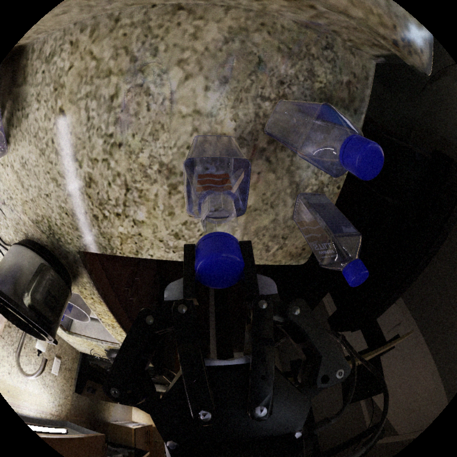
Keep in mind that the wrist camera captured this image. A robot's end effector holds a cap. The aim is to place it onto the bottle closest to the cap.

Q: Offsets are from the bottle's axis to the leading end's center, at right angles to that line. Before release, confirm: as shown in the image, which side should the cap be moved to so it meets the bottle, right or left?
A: Right
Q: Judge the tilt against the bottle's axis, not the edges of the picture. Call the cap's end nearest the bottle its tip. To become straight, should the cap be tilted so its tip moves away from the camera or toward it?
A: It should be tilted so its tip moves toward the camera.
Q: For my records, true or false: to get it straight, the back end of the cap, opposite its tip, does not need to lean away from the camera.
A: False
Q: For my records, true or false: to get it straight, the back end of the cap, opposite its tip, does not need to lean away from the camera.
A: False
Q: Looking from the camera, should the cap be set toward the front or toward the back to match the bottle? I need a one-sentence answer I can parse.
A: It should be set toward the front.
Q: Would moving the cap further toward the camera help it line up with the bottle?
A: Yes
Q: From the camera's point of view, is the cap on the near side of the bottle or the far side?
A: The far side.
